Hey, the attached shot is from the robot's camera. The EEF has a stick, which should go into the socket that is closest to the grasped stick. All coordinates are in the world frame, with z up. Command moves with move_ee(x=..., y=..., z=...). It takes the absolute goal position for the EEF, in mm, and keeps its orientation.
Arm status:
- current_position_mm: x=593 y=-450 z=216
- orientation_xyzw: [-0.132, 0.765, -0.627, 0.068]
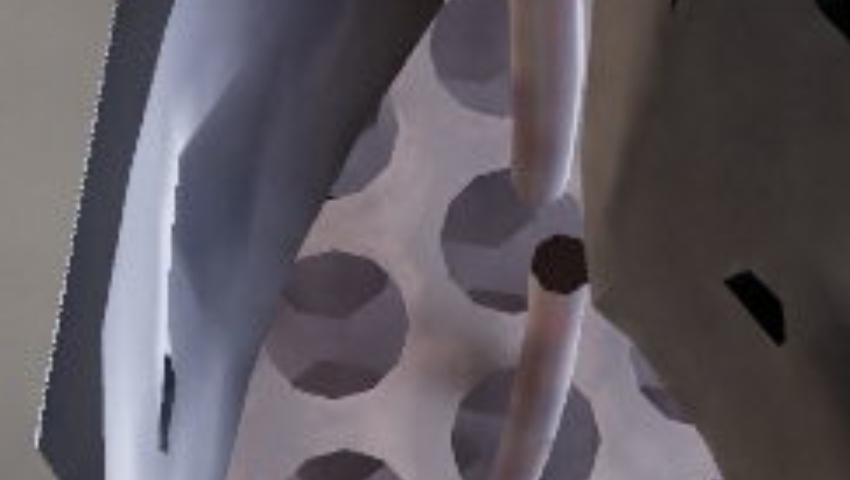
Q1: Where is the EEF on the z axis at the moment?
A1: 216
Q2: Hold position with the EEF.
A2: move_ee(x=593, y=-450, z=216)
